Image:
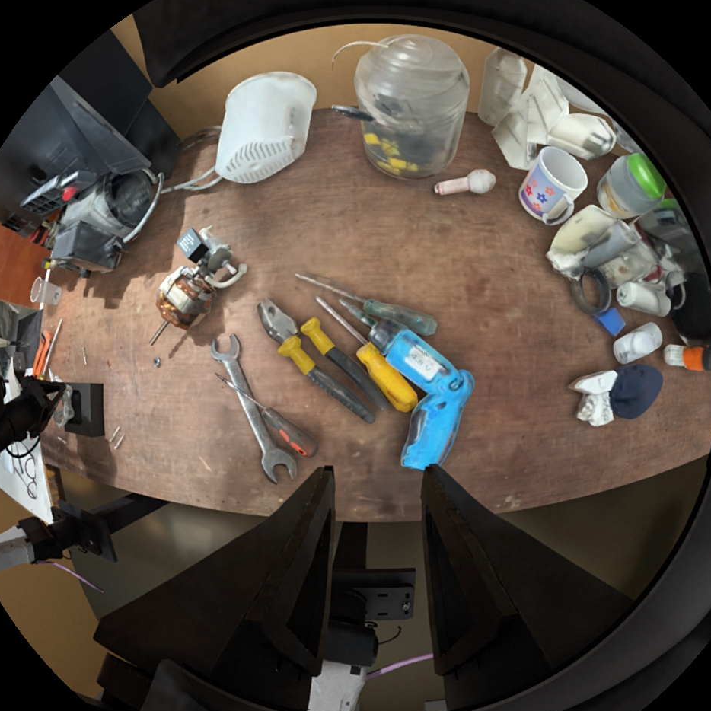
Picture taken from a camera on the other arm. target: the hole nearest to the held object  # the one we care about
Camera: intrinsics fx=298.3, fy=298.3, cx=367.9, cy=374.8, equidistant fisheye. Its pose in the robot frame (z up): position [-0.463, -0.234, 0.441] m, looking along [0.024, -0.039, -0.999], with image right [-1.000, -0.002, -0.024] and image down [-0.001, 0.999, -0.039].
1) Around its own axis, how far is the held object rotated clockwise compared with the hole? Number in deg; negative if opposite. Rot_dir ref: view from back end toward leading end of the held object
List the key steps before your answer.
Across its leading end, its midline runs from (67, 386) to (69, 416)
Matched to the hole, that would run from (67, 386) to (69, 416)
So it's rolled about 0°
Answer: 0

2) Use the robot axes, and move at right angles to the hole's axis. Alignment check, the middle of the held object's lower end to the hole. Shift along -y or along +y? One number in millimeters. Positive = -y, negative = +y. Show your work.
Move toward the bottom of the picture ≈ 12.4 mm, along [-0.07, 1.00, 0.00]
Move to the far side ≈ -8.1 mm, along [1.00, 0.07, 0.00]
y: 12.4 × 1.0 + -8.1 × 0.07 = 11.8 mm
Answer: -11.8

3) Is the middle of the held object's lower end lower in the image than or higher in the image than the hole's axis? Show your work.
Leading end at (68, 401), hole at (73, 407)
Gap along the axis ≈ 7.6 mm
Pushed straight in, it lands at (71, 401)
Its miss has a component of 6.4 px toward the top of the picture
Scale that way ≈ 0.51 px/mm
Offset = 6.4 / 0.51 = 12.5 mm
Answer: Higher

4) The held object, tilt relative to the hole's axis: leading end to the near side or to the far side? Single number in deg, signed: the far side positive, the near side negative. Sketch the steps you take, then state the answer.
If it were straight, the held object would be seen about 59° from end-on
It's seen about 67° from end-on
Its back end leans 67 - 59 = 8° to the far side, so its leading end points to the near side
Answer: -8

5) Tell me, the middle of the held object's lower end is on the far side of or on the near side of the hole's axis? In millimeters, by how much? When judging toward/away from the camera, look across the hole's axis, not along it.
Hard to tell from this view: somewhere between 0.0 mm and 19.0 mm to the far side. A closer look or another angle would help.

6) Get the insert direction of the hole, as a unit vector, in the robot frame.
[0.00, 0.00, -1.00]

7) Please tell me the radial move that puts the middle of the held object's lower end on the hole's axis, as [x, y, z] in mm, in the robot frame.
[-9.0, 11.8, 0.0]

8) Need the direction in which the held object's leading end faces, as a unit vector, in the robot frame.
[-0.13, -0.07, -0.99]

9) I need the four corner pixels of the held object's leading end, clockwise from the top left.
(62, 385), (72, 386), (74, 417), (64, 414)

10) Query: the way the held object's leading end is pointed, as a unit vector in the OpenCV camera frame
[0.15, -0.03, 0.99]

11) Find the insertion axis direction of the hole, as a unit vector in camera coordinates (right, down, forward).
[0.02, 0.04, 1.00]

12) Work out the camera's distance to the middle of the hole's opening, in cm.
68.7 cm
